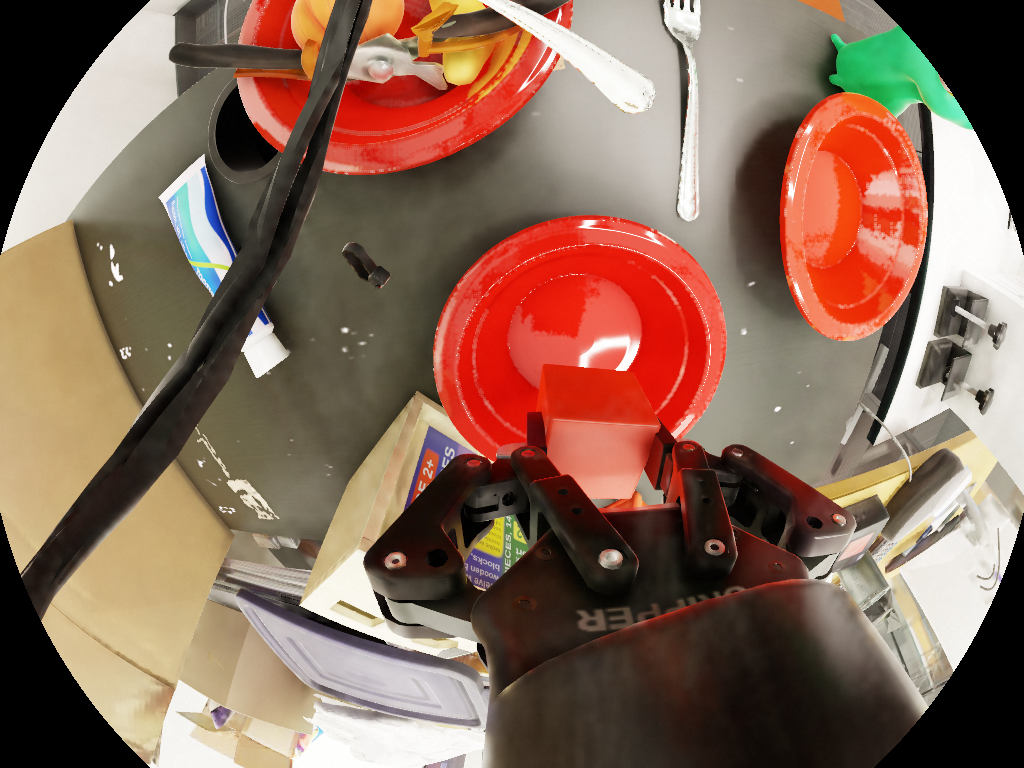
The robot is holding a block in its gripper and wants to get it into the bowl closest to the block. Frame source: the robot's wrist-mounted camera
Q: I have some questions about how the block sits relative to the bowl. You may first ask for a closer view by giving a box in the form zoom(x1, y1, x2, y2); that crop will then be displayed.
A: zoom(370, 130, 800, 560)
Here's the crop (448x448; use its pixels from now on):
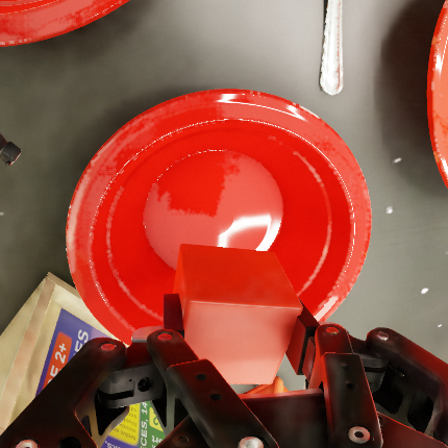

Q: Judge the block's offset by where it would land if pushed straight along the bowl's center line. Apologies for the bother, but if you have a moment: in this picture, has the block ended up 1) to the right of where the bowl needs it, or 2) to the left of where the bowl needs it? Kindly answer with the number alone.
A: 2

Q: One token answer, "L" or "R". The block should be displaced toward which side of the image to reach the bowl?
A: R

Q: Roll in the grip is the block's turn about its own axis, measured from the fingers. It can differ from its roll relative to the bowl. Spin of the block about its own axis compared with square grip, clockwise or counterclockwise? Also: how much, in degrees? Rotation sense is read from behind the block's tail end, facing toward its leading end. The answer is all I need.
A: 6° clockwise

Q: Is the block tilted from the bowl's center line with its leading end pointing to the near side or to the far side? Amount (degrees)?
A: 2° to the far side

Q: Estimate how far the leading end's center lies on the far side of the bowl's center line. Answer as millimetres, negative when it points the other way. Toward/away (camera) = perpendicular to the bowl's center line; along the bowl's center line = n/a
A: 1.5

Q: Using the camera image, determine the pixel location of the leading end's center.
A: (220,286)

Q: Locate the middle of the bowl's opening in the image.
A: (228,258)

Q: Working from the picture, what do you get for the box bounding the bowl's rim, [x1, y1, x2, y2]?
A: [92, 121, 351, 353]

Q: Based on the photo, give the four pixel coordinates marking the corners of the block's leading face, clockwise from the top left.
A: (179,242), (274,250), (253,323), (168,318)

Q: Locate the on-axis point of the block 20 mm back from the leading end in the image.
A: (226,310)

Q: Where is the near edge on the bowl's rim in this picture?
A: (188,128)

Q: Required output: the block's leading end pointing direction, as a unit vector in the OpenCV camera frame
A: [0.01, -0.51, 0.86]

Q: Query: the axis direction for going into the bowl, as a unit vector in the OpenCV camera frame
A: [0.01, -0.54, 0.84]

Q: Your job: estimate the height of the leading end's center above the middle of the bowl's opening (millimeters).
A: 20.3

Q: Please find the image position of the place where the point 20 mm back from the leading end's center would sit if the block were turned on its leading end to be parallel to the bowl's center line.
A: (226,311)

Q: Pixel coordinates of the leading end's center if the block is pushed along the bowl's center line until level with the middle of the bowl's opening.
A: (214,264)

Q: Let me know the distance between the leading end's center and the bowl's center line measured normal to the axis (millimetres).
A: 8.2
